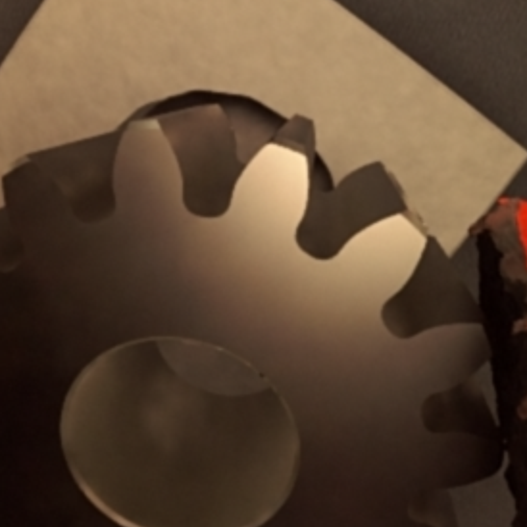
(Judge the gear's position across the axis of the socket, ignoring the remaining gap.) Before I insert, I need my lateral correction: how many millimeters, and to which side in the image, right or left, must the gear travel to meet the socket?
12 mm, left
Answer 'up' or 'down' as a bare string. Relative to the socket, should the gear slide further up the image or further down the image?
down
